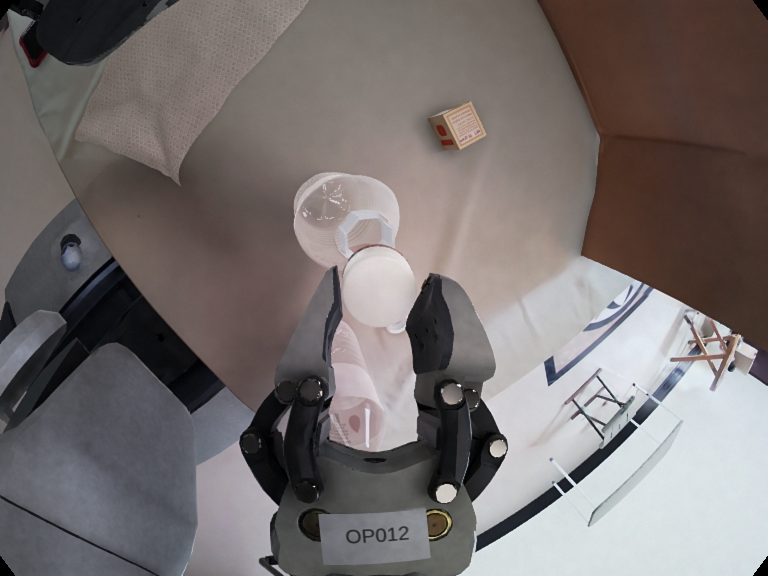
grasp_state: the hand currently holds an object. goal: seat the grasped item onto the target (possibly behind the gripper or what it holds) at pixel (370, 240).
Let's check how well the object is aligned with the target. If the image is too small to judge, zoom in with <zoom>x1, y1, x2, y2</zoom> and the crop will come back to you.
<zoom>300, 170, 500, 370</zoom>
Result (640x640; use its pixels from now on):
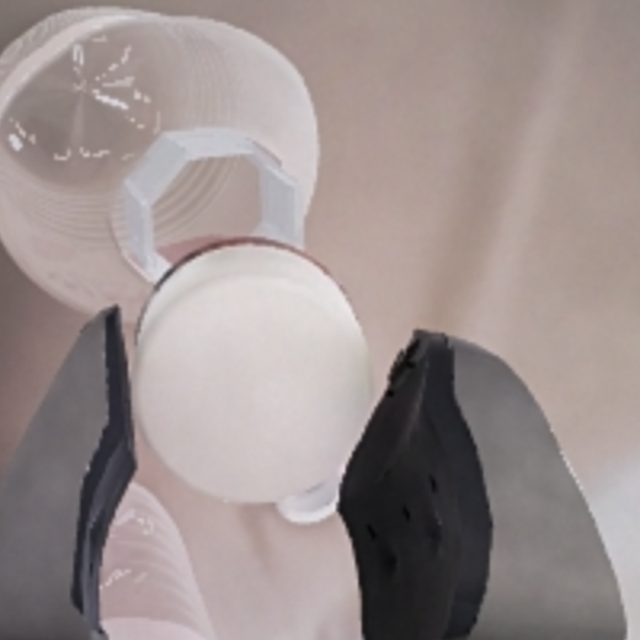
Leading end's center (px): [248, 349]
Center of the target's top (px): [224, 226]
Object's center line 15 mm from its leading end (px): [250, 378]
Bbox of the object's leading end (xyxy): [135, 237, 360, 455]
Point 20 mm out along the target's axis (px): [263, 261]
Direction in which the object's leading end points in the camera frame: [-0.04, -0.27, 0.96]
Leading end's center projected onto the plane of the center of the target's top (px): [229, 326]
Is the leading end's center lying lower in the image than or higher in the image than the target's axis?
Lower
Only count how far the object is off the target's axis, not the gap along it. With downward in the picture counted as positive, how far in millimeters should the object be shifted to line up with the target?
-16 mm
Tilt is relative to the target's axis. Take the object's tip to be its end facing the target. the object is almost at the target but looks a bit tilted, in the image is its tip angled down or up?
its tip is angled down.
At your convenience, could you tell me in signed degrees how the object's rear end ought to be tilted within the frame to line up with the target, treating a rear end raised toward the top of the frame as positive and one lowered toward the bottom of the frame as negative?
-6°
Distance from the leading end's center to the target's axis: 16 mm
